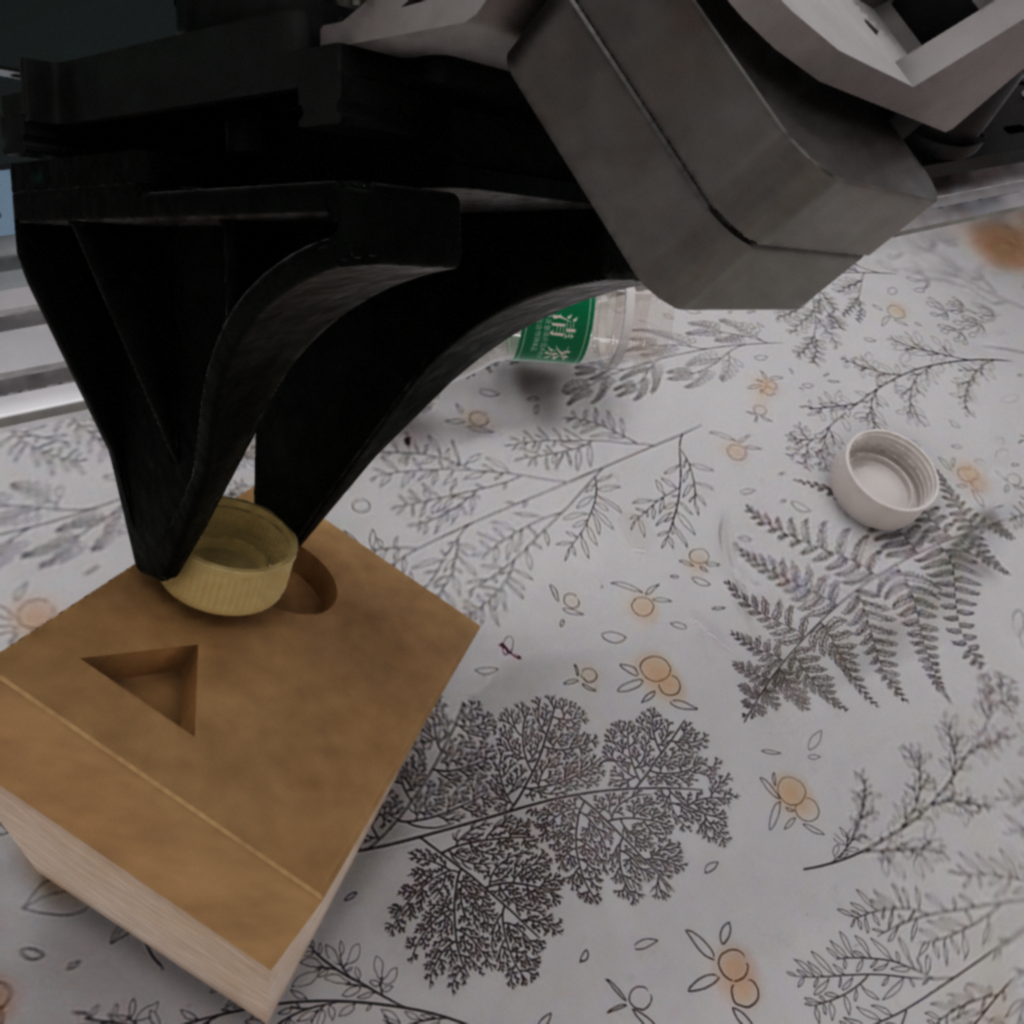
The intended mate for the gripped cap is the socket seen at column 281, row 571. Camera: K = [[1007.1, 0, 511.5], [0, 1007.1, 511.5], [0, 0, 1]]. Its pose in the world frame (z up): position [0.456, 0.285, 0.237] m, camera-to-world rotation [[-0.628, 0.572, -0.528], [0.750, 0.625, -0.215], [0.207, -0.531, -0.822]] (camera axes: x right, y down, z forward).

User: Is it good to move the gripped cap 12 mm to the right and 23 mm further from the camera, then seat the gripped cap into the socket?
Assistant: Not yet. Swing the gripped cap's back end 12 degrees to the right and 3 degrees further from the camera, pivoting on its leading end. Then make that move, and guide it straight in.
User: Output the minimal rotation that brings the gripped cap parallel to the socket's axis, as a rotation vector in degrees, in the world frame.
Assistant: [-8, -8, -5]
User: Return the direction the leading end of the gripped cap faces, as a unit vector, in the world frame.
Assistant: [0.44, 0.16, -0.88]
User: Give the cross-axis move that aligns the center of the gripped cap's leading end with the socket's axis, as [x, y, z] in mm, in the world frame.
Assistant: [-21.4, 1.0, -14.4]
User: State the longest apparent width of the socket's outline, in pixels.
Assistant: 124 px
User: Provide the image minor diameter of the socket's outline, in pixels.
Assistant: 67 px
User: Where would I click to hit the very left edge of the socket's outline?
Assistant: [225, 541]
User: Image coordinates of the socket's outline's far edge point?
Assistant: [296, 543]
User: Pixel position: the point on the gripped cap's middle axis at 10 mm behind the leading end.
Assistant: [229, 544]
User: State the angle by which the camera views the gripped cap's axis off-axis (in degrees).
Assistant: 54 degrees
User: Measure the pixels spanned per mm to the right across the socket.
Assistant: 3.9
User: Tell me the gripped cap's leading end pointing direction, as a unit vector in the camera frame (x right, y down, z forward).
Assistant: [-0.34, 0.82, 0.46]
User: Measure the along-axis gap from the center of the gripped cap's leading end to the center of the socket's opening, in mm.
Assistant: 5 mm
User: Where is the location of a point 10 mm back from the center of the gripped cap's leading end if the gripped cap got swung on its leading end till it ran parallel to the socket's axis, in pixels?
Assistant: [238, 547]
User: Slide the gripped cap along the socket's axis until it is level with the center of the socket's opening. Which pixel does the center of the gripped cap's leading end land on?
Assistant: [212, 593]
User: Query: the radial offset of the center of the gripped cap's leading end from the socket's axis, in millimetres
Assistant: 26 mm
